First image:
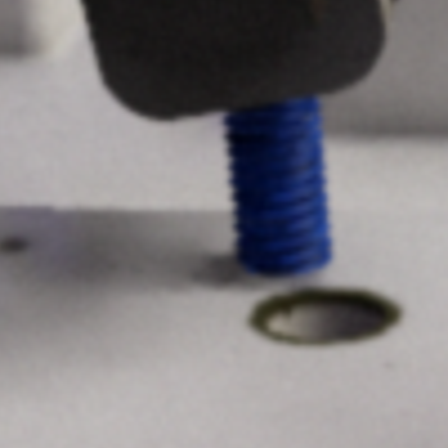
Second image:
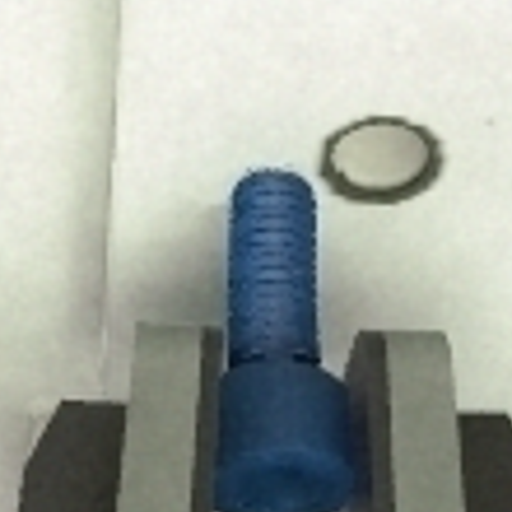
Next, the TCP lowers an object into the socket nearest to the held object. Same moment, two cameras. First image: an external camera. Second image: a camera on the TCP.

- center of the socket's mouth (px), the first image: (324, 315)
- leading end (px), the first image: (285, 261)
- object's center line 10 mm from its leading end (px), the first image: (273, 148)
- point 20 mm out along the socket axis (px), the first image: (317, 72)
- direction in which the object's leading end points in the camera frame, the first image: [0.11, 0.91, 0.41]
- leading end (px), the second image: (273, 195)
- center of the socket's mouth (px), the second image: (379, 161)
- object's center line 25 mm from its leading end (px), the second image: (278, 455)
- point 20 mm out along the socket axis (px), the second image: (394, 352)
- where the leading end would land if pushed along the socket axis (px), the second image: (273, 189)
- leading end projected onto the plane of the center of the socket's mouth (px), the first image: (285, 269)

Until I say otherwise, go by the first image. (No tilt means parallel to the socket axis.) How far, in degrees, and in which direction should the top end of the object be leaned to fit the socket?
4° to the right

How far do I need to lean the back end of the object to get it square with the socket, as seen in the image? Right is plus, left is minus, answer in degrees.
4°

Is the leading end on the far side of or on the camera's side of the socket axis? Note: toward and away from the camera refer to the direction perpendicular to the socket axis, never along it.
far side

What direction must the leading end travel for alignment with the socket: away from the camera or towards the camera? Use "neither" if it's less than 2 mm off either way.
towards
